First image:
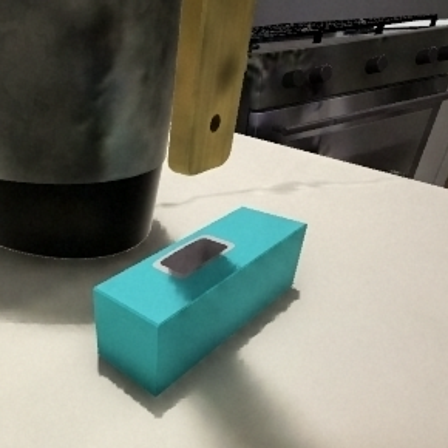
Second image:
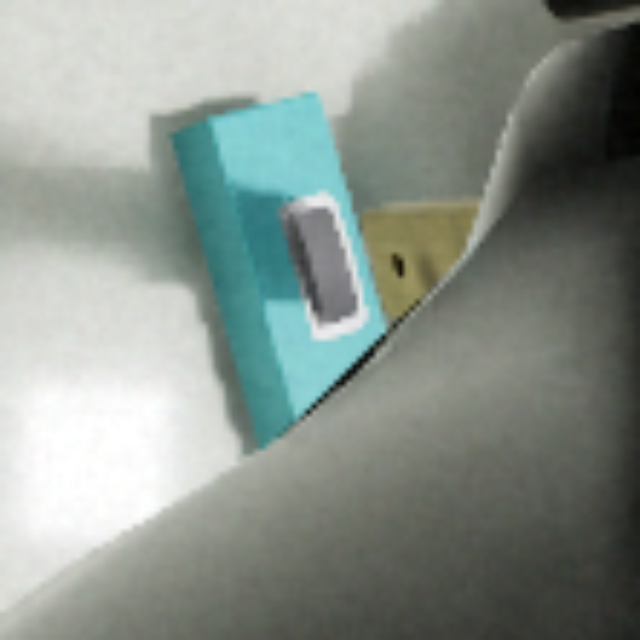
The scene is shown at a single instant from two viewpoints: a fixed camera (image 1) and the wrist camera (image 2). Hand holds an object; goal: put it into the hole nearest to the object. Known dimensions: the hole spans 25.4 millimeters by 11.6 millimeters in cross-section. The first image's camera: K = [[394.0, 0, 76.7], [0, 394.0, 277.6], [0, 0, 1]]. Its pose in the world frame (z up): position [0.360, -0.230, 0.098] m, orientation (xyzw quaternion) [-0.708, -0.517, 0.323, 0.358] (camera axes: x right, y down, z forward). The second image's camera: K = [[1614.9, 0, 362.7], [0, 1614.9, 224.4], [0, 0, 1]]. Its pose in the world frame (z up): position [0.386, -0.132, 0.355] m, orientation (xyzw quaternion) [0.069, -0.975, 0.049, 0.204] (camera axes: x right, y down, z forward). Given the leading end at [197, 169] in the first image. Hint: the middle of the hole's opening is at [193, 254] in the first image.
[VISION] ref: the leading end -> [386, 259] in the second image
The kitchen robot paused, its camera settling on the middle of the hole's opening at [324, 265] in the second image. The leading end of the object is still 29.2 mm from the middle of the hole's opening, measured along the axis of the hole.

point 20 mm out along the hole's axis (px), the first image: [198, 199]
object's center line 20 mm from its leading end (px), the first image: [205, 99]
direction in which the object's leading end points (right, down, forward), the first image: [0.04, 0.85, 0.52]
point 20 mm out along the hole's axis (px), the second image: [361, 261]
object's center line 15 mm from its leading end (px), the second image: [419, 259]
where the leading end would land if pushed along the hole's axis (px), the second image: [331, 265]
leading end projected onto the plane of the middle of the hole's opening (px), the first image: [190, 252]
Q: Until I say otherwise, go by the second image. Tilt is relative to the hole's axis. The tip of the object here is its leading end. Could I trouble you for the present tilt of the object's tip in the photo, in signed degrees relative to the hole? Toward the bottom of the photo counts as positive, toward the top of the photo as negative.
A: -3°
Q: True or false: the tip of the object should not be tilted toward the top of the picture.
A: True
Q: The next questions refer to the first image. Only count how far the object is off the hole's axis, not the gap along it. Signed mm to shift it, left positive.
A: -1.0 mm
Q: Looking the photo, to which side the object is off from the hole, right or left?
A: Left
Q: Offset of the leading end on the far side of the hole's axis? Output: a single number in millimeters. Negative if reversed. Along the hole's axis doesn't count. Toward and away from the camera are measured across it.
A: 1.1
